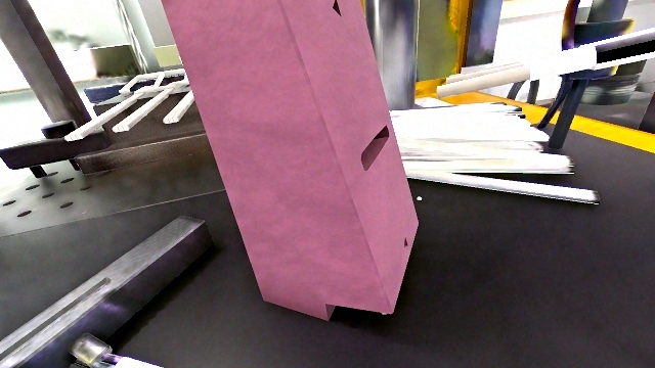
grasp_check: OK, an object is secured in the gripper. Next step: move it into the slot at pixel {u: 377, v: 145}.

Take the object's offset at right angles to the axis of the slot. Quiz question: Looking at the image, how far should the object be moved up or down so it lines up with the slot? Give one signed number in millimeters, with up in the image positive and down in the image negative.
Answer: -10 mm
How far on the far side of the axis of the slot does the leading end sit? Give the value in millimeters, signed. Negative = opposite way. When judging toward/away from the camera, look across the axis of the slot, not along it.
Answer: -13
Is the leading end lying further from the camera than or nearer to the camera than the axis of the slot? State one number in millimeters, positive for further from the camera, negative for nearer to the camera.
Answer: -13
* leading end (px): [444, 85]
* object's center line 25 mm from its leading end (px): [617, 44]
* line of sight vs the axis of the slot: 69°
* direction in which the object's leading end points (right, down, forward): [-0.85, 0.07, 0.52]
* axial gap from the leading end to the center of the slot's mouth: 21 mm
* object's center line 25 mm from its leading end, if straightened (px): [618, 39]
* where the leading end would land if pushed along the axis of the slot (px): [350, 110]
